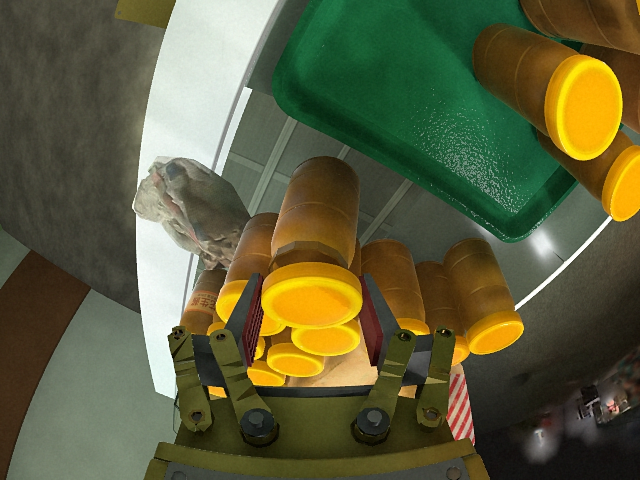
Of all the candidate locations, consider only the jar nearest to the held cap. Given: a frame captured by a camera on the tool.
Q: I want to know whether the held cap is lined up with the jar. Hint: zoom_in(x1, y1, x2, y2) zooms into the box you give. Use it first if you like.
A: zoom_in(220, 200, 380, 360)
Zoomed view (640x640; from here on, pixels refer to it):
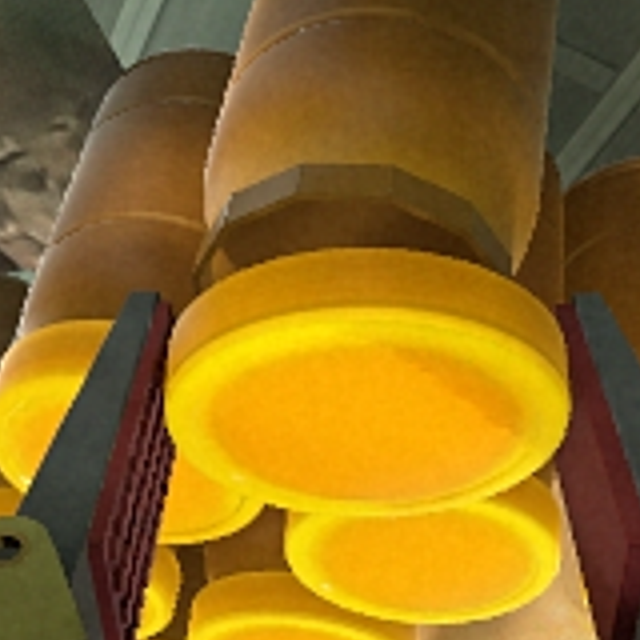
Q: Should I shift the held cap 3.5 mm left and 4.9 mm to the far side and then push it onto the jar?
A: No. Swing the held cap's back end 5° left and 6° to the near side, pivoting on its leading end. Then make that move, and guide it straight on.
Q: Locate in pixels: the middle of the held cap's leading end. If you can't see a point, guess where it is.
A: [367, 371]
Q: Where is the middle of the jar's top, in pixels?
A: [351, 312]
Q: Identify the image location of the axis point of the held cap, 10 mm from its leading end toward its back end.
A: [367, 430]
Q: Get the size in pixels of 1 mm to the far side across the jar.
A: 4.1
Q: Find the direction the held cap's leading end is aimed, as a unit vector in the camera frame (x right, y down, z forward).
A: [-0.02, -0.73, 0.69]
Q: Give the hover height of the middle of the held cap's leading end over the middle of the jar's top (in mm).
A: 15.9
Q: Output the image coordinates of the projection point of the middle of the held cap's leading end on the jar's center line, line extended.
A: [341, 389]
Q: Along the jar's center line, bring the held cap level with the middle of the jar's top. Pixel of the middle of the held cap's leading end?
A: [375, 294]
